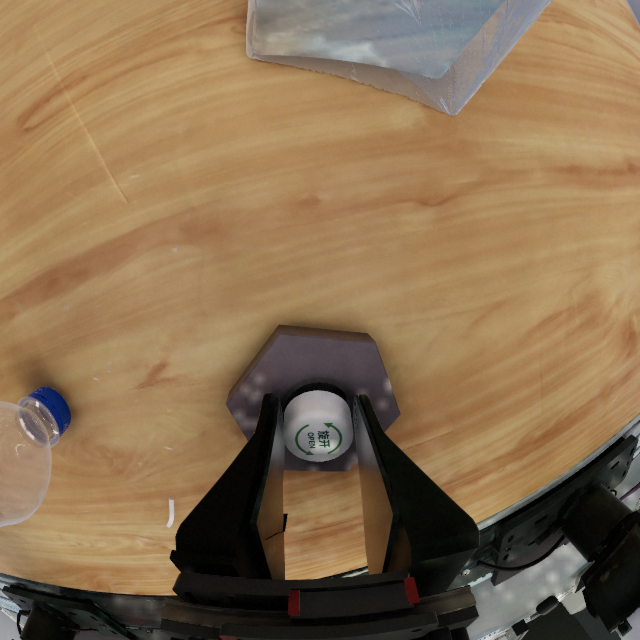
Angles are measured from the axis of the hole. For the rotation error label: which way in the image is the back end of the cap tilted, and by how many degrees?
Left, 7°

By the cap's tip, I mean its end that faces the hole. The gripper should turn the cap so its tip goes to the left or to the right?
So the tip goes to the left.

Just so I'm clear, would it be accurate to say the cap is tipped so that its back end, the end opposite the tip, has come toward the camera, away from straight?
No
